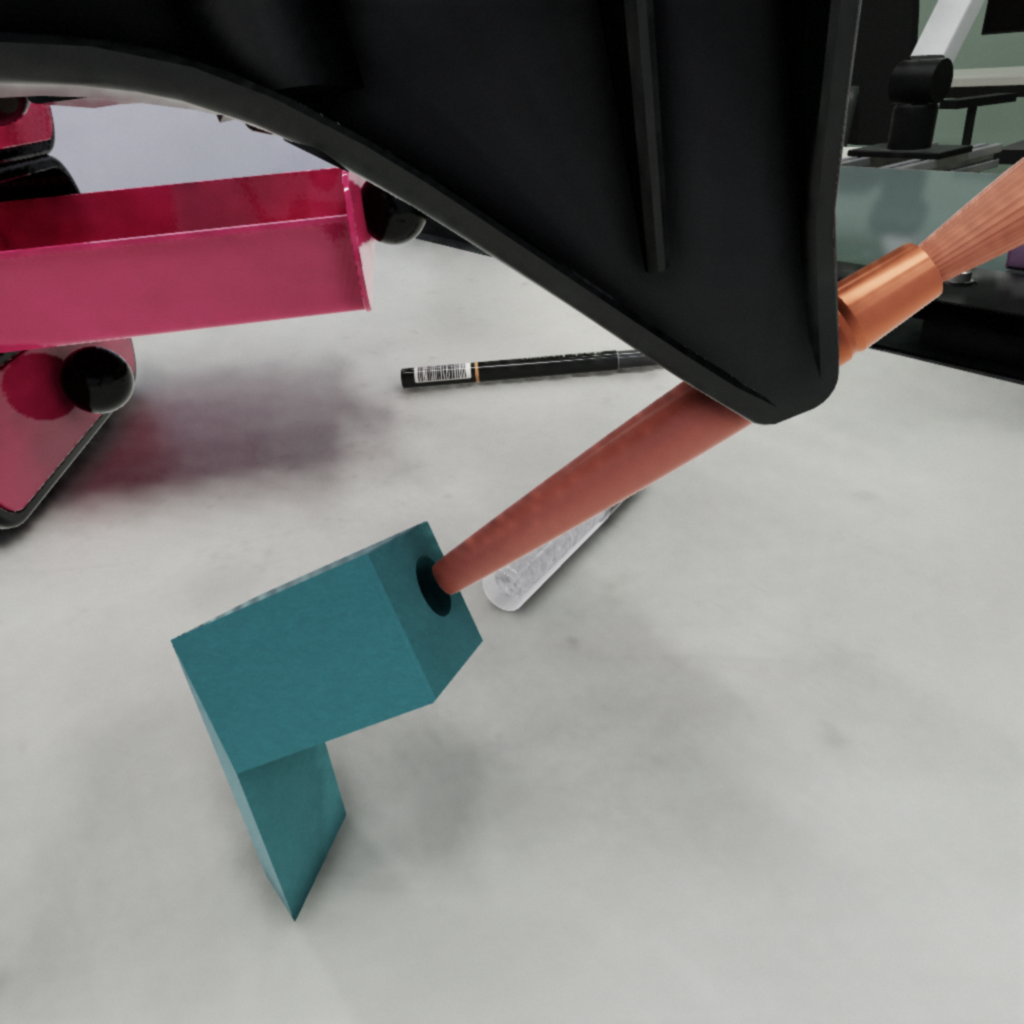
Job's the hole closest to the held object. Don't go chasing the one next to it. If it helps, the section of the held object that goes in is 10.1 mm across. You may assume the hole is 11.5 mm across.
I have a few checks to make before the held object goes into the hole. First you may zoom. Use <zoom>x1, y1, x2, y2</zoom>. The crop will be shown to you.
<zoom>390, 390, 660, 660</zoom>
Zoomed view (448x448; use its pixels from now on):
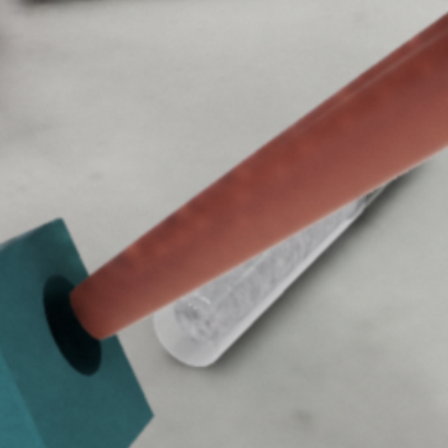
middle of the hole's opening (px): [72, 324]
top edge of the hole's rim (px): [52, 274]
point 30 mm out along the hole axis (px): [329, 218]
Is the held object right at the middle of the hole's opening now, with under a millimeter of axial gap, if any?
yes
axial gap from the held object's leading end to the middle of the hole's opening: 0.8 mm
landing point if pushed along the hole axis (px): [73, 322]
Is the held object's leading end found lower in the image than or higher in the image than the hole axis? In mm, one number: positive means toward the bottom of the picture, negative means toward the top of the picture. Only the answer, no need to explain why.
-0.2
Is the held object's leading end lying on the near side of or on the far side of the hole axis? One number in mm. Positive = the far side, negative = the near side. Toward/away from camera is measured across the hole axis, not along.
0.3
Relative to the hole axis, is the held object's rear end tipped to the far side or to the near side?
far side
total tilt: 11 deg
